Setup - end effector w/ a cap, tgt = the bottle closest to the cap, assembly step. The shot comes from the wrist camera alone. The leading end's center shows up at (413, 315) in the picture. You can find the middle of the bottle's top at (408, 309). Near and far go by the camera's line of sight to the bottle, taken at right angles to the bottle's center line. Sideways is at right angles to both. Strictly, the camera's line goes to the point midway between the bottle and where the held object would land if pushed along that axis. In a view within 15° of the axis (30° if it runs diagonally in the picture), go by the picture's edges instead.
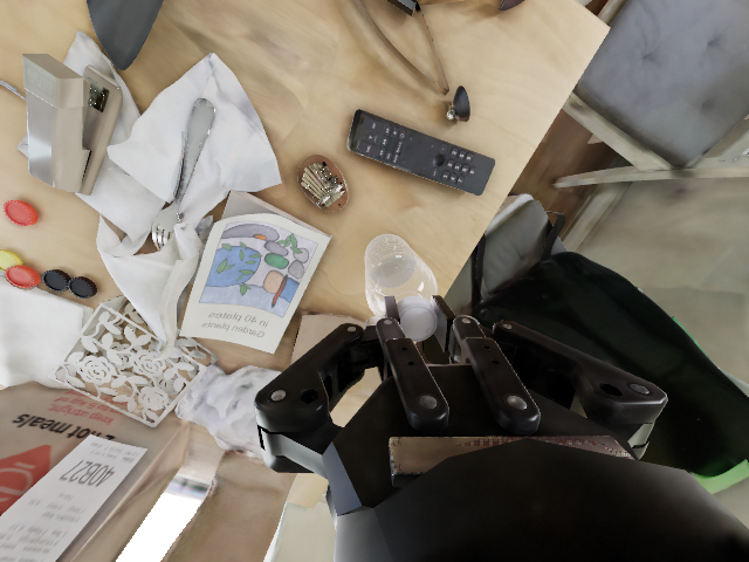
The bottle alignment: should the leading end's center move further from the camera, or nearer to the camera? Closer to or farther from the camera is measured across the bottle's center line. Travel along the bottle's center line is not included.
further
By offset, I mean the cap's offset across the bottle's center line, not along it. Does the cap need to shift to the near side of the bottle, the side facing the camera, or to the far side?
far
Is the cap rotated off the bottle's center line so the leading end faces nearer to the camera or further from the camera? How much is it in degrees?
0.8° further
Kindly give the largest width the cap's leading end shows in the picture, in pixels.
42
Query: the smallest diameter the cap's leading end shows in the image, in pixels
38
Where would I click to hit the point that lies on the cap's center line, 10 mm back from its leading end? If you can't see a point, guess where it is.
(415, 322)
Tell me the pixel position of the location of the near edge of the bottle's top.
(401, 292)
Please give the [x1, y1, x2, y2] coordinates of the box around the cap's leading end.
[392, 295, 434, 334]
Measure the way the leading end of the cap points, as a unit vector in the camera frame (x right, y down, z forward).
[-0.02, -0.31, 0.95]
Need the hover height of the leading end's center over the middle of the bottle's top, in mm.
14.2
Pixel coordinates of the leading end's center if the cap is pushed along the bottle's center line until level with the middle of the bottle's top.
(409, 306)
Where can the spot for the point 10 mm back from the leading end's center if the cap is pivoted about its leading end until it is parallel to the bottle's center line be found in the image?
(416, 322)
